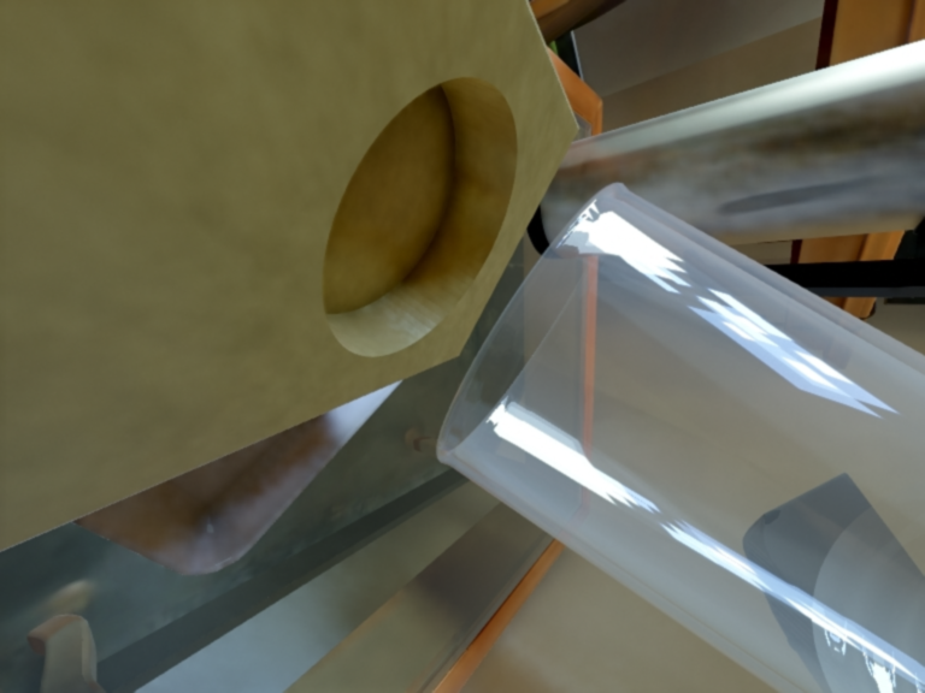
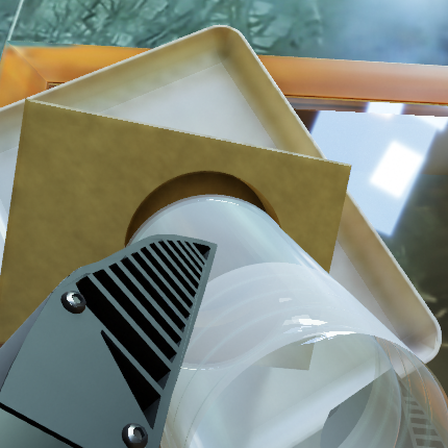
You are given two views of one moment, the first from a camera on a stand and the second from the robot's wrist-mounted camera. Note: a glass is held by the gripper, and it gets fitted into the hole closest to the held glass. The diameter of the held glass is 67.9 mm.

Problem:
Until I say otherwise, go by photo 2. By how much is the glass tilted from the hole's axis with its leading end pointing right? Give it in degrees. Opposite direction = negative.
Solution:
-1.1
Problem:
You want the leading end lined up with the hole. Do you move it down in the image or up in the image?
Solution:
up
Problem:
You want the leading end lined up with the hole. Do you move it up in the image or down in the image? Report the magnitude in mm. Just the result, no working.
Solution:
up, 6 mm
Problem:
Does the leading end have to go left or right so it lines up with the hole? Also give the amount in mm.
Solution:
right, 3 mm
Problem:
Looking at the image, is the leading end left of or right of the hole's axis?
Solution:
left
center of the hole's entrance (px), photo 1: (438,244)
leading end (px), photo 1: (528,333)
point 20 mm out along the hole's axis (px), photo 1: (502,283)
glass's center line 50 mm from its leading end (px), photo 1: (754,474)
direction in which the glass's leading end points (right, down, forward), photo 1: [-0.79, -0.54, 0.28]
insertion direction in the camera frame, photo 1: [-0.78, -0.55, 0.29]
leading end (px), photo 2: (209,283)
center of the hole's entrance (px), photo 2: (206,250)
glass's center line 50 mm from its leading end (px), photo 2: (237,328)
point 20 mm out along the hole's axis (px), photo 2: (213,261)
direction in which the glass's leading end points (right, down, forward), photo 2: [-0.27, -0.15, 0.95]
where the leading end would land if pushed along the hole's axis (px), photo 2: (199,264)
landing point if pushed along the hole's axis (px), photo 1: (424,266)
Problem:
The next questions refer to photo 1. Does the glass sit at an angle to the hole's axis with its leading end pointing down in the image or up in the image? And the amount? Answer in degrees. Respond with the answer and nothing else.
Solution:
down, 0.7 degrees
